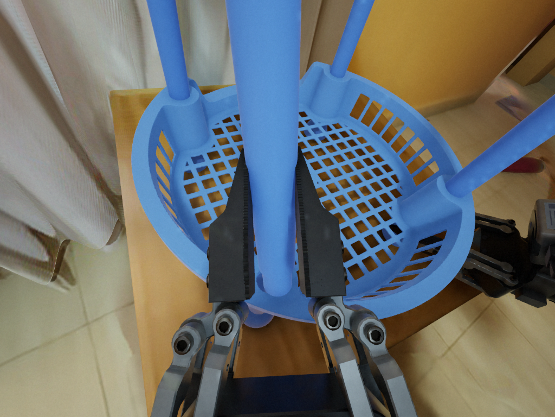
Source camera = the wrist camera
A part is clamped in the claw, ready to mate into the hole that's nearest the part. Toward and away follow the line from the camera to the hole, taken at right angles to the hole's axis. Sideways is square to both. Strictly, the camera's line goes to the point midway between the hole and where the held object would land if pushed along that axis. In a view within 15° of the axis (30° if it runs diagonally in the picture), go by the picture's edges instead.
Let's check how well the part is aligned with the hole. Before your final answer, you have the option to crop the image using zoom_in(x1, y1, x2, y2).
zoom_in(230, 190, 400, 360)
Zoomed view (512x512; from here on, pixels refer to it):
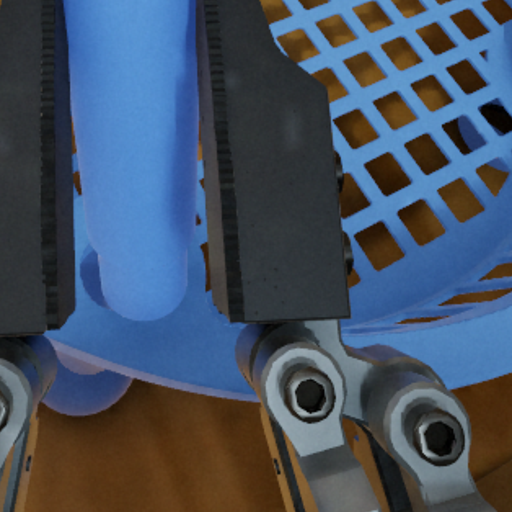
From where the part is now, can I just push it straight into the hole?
No. Tilt the part's back end 19° to the right and 12° toward the viewer, pivoting on its lower end. Shift the part 5.9 mm to the left and 3.1 mm away from the viewer. Then slide it straight in.
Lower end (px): [144, 284]
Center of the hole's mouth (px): [121, 268]
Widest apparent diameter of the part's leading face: 85 px
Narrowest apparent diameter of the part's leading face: 74 px
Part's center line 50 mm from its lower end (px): [135, 109]
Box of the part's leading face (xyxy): [101, 249, 186, 323]
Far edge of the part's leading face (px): [164, 253]
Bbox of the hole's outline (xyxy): [80, 227, 162, 312]
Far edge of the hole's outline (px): [141, 233]
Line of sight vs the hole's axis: 17°
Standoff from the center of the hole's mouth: 8.6 mm
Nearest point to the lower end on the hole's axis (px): [127, 257]
